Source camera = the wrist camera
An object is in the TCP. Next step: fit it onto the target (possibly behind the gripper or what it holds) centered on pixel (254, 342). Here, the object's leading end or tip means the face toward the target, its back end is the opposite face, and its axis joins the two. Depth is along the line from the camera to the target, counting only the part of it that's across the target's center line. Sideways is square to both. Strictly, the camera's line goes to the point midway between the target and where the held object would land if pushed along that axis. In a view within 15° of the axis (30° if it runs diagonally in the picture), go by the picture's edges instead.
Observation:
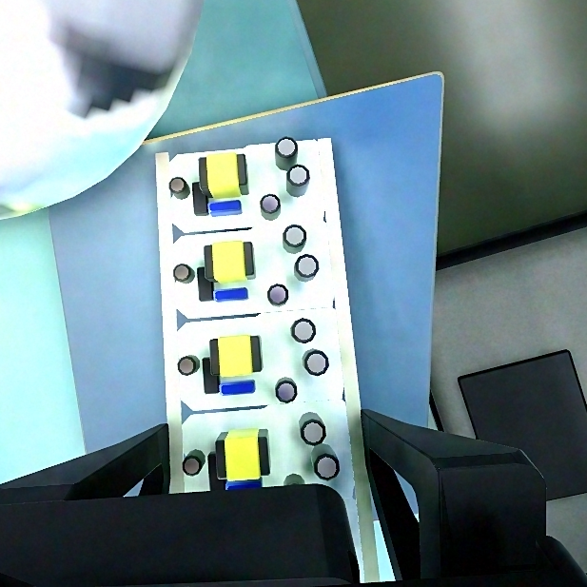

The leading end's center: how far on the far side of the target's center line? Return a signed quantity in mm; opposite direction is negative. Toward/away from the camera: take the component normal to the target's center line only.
6.9
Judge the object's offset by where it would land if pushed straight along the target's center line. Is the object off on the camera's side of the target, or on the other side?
the other side
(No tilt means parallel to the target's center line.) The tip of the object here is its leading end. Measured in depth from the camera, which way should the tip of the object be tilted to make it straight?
Toward the camera
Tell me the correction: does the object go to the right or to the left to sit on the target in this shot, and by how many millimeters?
To the left, 12.8 millimeters
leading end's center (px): [263, 412]
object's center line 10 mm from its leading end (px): [262, 416]
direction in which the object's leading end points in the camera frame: [0.03, 0.20, 0.98]
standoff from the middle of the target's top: 35.8 mm
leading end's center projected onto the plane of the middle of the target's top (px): [277, 371]
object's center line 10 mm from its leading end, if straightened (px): [258, 426]
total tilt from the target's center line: 19°
